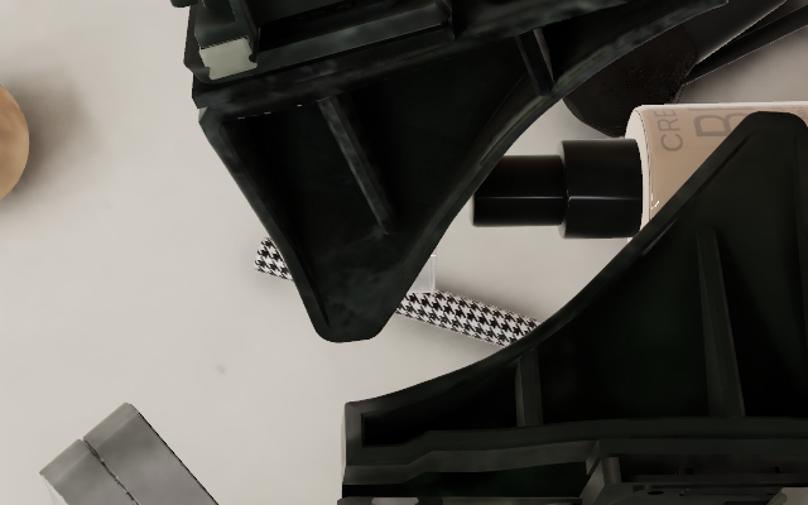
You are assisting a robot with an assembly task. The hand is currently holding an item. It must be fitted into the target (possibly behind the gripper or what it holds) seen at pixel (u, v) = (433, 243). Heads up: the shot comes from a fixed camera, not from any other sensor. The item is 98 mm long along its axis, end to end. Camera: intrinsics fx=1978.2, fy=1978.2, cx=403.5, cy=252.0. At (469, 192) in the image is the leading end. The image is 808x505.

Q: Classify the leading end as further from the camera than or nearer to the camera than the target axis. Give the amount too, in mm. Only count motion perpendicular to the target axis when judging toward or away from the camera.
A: Hard to tell from this view: somewhere between 5.0 mm nearer and 16.0 mm further. A closer look or another angle would help.

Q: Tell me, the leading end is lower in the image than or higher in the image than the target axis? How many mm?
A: higher, 11.4 mm

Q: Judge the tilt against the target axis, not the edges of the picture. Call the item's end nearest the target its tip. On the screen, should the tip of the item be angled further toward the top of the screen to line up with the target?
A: Yes

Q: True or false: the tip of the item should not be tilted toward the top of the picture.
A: False

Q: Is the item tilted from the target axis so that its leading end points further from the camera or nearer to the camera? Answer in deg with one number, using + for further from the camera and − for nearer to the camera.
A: -1

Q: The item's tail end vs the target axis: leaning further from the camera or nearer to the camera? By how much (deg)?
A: further, 1 deg

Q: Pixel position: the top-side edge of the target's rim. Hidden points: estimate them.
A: (433, 193)

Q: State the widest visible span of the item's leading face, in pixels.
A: 72 px

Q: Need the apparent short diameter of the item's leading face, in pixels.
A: 6 px

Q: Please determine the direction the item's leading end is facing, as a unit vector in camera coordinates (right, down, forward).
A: [-1.00, 0.03, -0.05]

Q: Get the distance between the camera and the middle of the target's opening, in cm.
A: 43.4 cm

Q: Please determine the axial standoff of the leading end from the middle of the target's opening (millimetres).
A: 8.6 mm

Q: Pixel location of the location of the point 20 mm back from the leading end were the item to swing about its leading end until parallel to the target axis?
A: (557, 192)
